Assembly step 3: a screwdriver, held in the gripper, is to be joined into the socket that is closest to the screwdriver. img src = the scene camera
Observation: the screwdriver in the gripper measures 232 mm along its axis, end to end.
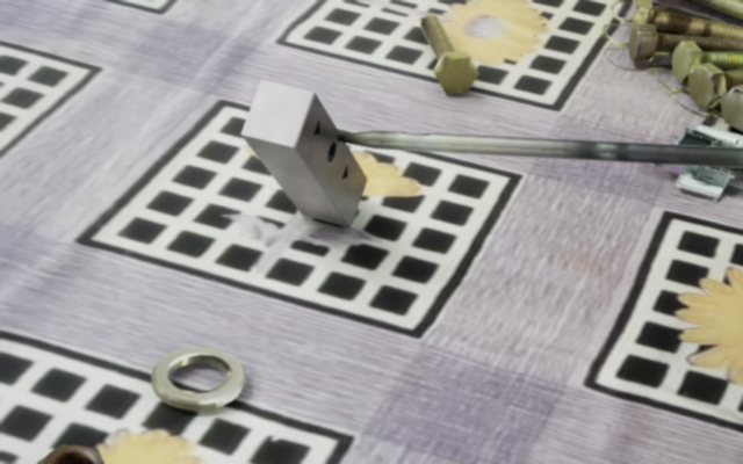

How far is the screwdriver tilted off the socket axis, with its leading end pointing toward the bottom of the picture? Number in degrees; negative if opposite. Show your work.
Leading end at [338, 137]
50 mm back along its center line: [467, 145]
If it were straight, that would be at [474, 171]
The difference has a component of 23.4 px toward the top of the picture
At about 2.98 px/mm, that's 23.4 / 2.98 = 7.9 mm
Its back end leans asin(7.9 / 50) = 9° that way, so its leading end points toward the bottom of the picture
=> 9

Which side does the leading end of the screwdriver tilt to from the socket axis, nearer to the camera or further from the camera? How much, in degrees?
12° further

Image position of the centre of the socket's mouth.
[332, 152]

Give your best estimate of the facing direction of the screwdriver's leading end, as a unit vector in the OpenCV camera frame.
[-0.87, -0.08, 0.49]

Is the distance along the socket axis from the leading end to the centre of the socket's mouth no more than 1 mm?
yes

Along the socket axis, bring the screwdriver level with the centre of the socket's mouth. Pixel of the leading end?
[336, 137]
